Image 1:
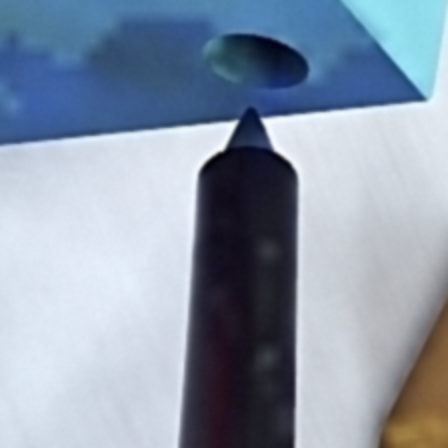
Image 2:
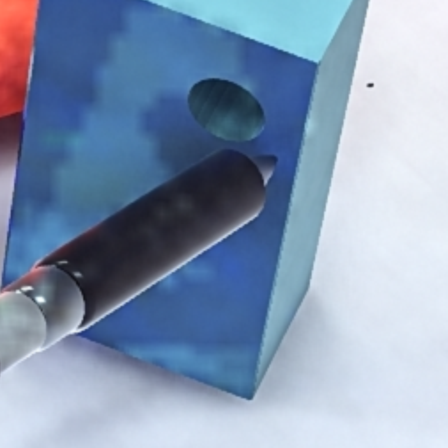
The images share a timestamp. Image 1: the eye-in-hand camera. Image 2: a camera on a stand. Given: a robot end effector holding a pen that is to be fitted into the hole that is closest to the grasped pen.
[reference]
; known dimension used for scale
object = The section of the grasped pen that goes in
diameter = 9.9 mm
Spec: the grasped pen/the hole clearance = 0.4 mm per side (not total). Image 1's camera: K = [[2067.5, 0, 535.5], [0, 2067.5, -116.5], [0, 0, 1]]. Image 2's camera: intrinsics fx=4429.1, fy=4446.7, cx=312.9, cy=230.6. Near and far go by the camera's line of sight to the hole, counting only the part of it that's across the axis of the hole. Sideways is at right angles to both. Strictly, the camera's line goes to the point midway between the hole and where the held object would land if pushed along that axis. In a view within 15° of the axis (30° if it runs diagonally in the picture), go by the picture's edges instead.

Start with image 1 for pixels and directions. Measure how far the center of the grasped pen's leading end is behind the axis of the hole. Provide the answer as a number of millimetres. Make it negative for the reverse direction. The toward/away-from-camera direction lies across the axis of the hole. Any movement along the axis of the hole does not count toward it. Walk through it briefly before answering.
Image 1: leading end at (251, 110), hole at (255, 62)
Image 2: leading end at (274, 158), hole at (226, 110)
Let g be the gap along the axis, d the offset away from image 1's camera, and s the offset to the right in image 1
s ≈ 0.6 mm
In image 1 it looks 4.9 mm out along the axis: 0.88 g + 0.48 d = 4.9
In image 2 it looks 8.5 mm across the axis (right is positive): 0.92 d + 0.38 s = 8.5
Solving: g = 0.7 mm, d = 9.0 mm
=> 9.0

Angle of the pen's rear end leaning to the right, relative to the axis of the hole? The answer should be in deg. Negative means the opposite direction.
7

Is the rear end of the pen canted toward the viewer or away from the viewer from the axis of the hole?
Toward
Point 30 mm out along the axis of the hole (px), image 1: (191, 348)
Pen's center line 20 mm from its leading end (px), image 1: (244, 252)
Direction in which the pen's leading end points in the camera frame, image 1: [-0.08, -0.58, 0.81]
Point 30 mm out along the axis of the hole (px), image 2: (140, 267)
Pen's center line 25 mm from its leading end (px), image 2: (174, 223)
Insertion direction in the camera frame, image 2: [0.34, -0.67, 0.66]
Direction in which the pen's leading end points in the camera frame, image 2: [0.49, -0.33, 0.80]
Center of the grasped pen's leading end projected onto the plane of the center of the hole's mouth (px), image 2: (276, 154)
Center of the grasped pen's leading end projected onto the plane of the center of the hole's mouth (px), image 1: (252, 104)

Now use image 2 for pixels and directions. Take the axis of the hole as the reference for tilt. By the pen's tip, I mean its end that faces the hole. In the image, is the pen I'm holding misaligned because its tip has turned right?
Yes

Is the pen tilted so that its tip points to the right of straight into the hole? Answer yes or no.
yes
